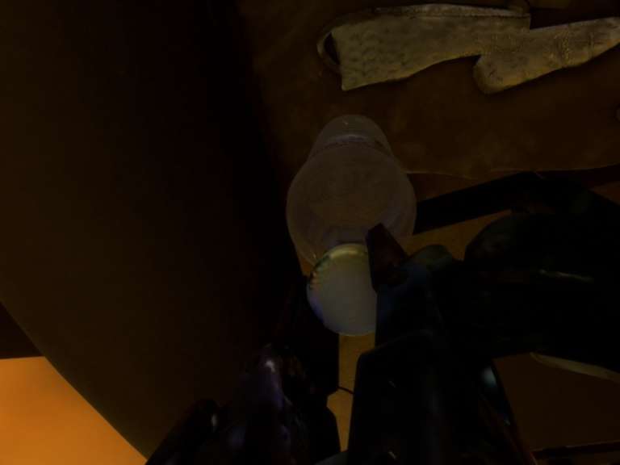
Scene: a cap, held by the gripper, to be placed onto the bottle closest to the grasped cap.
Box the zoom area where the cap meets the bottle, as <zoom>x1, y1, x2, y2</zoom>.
<zoom>280, 180, 450, 350</zoom>
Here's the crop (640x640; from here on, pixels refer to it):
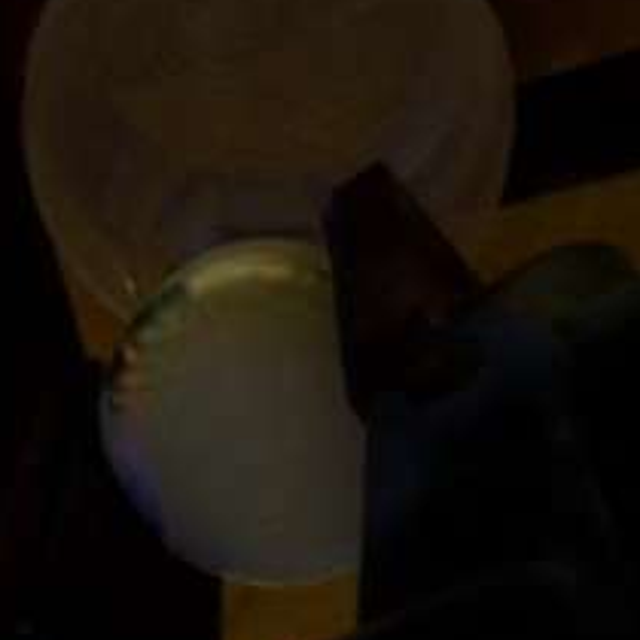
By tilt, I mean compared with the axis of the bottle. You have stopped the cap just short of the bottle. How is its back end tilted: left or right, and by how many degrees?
Left, 8°
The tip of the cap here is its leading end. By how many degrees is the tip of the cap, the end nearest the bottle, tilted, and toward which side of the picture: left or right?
8° to the right
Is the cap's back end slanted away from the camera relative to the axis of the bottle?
no
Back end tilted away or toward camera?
toward
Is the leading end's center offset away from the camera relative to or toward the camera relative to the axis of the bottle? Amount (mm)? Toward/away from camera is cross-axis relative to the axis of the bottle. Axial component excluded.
0 mm
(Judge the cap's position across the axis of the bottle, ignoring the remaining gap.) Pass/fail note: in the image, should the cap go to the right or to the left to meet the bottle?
To the left
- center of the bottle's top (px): [260, 303]
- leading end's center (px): [278, 393]
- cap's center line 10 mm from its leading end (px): [262, 429]
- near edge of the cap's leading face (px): [286, 237]
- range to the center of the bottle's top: 12.9 cm
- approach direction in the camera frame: [0.11, -0.45, 0.89]
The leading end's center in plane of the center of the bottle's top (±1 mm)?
no
